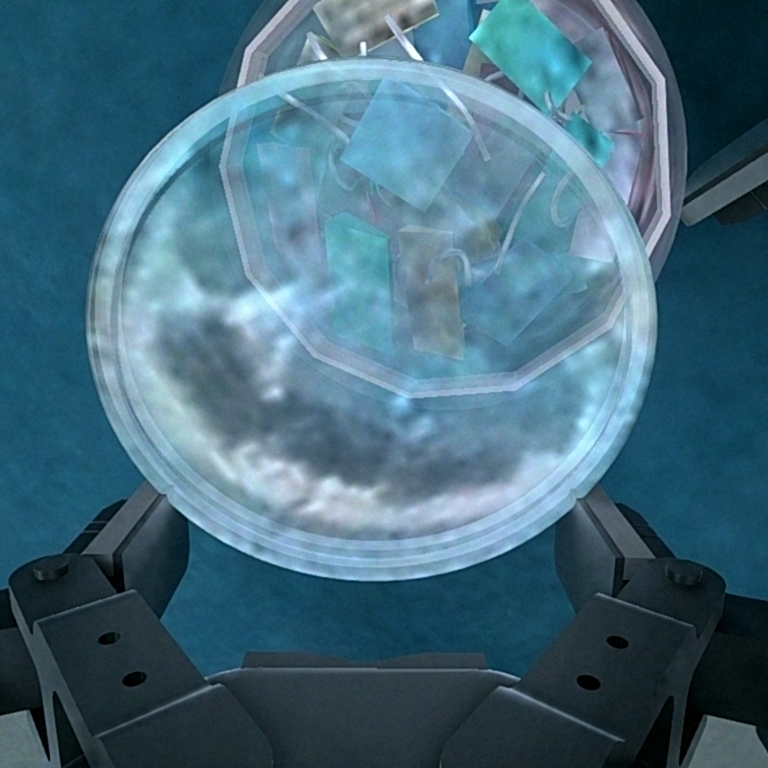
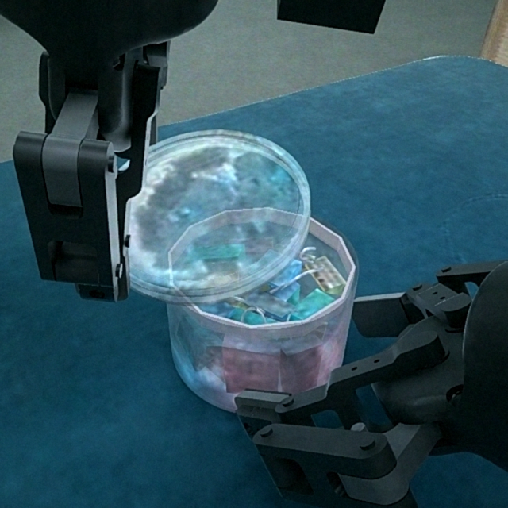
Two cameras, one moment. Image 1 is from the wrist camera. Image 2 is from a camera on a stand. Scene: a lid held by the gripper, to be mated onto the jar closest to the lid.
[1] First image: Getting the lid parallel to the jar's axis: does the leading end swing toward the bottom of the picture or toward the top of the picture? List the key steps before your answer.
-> Leading end at (372, 342)
10 mm back along its center line: (371, 365)
If it were straight, that would be at (358, 359)
The difference has a component of 5.7 px toward the bottom of the picture
At about 5.16 px/mm, that's 5.7 / 5.16 = 1.1 mm
Its tail end leans asin(1.1 / 10) = 6° that way, so its leading end points toward the top of the picture
=> Down
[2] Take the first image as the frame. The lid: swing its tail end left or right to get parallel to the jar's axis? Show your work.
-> Leading end at (372, 342)
10 mm back along its center line: (371, 365)
If it were straight, that would be at (358, 359)
The difference has a component of 12.5 px right
At about 5.3 px/mm, that's 12.5 / 5.3 = 2.4 mm
Its tail end leans asin(2.4 / 10) = 14° that way, so its leading end points left
=> Left
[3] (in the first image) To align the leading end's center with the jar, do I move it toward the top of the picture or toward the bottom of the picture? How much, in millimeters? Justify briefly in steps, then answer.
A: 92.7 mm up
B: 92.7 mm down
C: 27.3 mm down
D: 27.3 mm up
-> Leading end at (372, 342), jar at (430, 189)
Gap along the axis ≈ 19.9 mm
Pushed straight on, it lands at (395, 315)
Its miss has a component of 128.1 px toward the bottom of the picture
Scale that way ≈ 4.69 px/mm
Offset = 128.1 / 4.69 = 27.3 mm
=> D
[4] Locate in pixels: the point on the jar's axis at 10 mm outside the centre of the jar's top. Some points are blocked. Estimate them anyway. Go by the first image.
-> (420, 194)
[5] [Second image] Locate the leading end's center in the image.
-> (205, 217)
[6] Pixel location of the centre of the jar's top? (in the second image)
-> (260, 259)
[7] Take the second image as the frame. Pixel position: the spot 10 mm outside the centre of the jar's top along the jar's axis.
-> (261, 243)
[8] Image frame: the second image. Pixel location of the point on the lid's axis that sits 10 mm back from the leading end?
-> (202, 203)
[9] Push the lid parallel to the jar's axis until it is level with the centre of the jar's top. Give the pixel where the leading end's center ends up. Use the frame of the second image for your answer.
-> (207, 249)
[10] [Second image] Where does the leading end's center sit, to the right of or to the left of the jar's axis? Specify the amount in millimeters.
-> Left, 26.9 mm
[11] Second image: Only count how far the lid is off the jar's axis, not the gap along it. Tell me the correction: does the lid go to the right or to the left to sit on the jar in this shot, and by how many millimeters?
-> To the right, 26.9 millimeters
